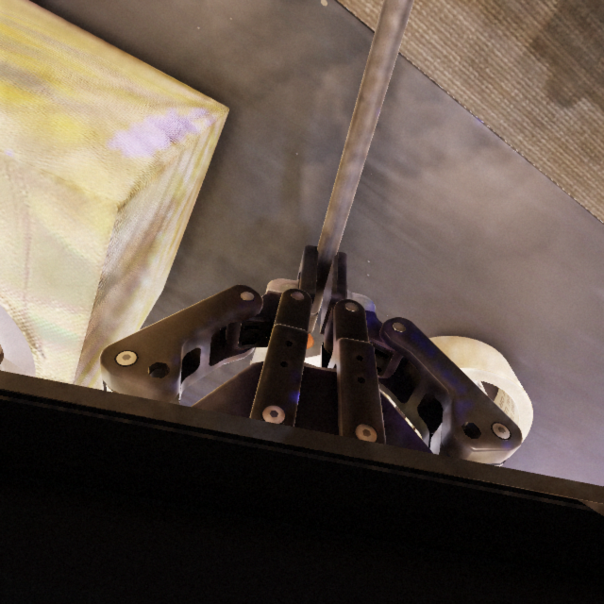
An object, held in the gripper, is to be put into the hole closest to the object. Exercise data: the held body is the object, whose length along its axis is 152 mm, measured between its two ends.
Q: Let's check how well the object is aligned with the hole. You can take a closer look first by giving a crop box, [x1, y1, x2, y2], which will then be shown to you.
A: [250, 280, 350, 380]
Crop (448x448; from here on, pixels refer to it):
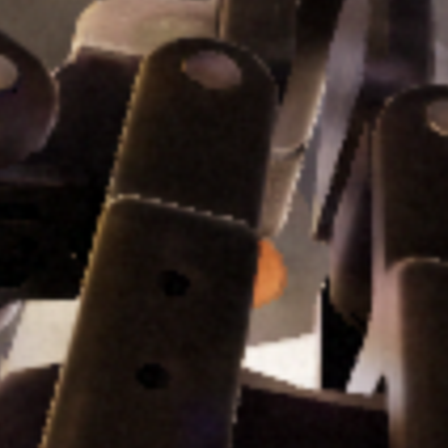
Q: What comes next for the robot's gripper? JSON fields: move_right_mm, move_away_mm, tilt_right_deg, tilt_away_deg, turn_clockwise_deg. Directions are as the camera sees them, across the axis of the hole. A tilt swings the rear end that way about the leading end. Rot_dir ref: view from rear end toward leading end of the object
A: {"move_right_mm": 0.4, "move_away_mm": -4.8, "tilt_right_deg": 6, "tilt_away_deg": -3, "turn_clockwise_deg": 0}
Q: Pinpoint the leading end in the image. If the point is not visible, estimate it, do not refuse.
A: [244, 218]
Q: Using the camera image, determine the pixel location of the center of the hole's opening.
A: [228, 261]
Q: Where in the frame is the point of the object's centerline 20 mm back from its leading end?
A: [280, 92]
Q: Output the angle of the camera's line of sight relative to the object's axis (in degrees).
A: 47
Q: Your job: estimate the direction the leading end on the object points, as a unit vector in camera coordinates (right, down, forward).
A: [-0.20, 0.74, 0.64]
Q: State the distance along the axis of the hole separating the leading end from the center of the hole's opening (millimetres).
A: 2.7
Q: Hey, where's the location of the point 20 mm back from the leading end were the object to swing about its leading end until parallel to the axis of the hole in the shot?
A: [295, 104]
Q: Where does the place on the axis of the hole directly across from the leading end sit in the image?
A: [234, 247]
